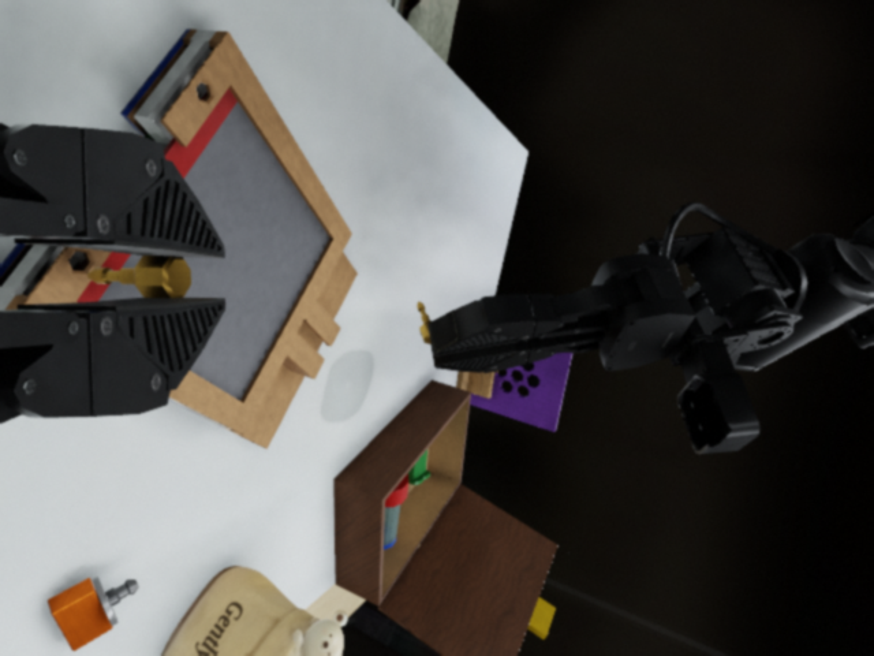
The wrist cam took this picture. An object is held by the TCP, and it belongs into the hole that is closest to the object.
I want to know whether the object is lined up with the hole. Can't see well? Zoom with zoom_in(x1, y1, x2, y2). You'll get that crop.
zoom_in(30, 200, 170, 340)
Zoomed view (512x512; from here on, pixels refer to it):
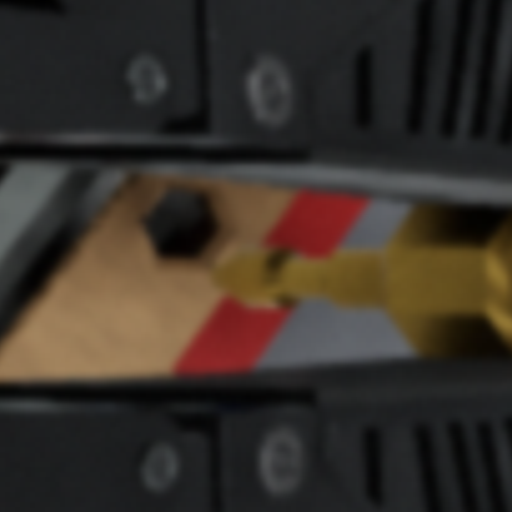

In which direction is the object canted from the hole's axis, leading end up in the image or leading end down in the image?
Down

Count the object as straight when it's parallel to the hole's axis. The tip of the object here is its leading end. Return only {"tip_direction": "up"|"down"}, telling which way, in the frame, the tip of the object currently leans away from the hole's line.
{"tip_direction": "down"}

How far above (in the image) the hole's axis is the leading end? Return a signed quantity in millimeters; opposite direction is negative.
-4

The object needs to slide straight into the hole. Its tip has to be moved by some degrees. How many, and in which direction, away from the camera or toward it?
9.7 degrees, away from the camera.

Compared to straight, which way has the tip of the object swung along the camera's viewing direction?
Toward the camera
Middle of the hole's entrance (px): (188, 227)
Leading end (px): (218, 276)
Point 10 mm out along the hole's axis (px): (255, 247)
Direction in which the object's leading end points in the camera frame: [-0.98, -0.03, 0.17]
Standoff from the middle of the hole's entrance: 8 mm
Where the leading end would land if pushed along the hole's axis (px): (168, 260)
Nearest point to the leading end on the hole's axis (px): (238, 242)
